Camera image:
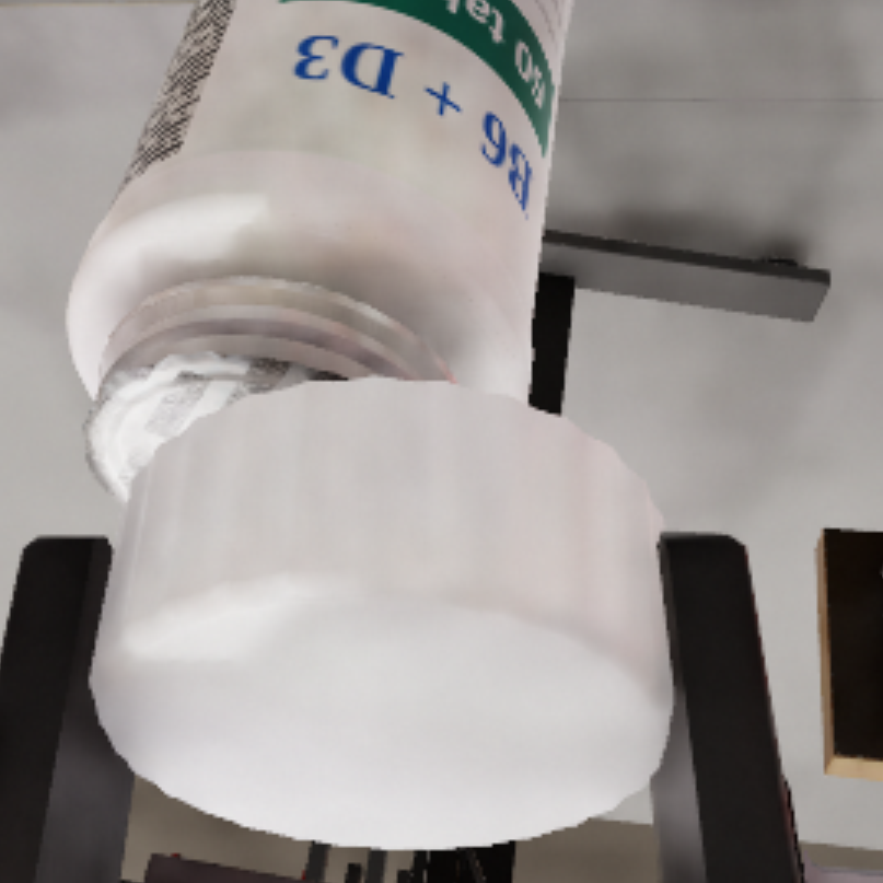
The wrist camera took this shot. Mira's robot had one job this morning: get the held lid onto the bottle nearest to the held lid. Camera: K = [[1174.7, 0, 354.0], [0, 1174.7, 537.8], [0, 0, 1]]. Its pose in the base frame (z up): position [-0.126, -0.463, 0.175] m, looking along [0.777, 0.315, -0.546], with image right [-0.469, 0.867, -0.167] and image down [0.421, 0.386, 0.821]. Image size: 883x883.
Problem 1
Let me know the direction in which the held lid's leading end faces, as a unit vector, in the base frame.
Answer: [0.08, -0.07, -0.99]

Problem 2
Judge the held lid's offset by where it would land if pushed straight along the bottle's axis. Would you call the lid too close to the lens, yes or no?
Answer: Yes

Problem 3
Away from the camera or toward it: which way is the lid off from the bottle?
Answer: toward

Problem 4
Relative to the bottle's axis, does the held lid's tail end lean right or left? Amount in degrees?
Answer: 6 deg right

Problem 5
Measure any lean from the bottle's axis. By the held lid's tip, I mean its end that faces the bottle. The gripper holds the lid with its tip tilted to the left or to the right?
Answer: The tip is tilted to the left.

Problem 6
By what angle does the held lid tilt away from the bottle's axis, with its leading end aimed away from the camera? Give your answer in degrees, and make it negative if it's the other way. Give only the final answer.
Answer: +3

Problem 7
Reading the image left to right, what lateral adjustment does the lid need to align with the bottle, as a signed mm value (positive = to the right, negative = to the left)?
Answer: -13.7 mm

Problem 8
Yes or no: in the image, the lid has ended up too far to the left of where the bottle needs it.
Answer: No

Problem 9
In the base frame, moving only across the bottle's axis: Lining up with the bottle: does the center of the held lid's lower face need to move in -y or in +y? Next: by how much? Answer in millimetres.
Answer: 9.7 mm -y

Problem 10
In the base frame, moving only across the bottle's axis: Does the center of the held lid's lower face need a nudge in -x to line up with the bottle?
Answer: No
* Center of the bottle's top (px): [268, 486]
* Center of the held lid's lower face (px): [390, 561]
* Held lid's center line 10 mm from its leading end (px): [385, 652]
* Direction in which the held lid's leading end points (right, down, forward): [0.06, -0.81, 0.58]
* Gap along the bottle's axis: 11.8 mm
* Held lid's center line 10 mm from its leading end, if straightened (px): [373, 653]
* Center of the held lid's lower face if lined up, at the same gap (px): [244, 578]
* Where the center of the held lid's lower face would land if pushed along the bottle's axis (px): [407, 464]
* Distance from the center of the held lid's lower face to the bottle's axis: 16.4 mm
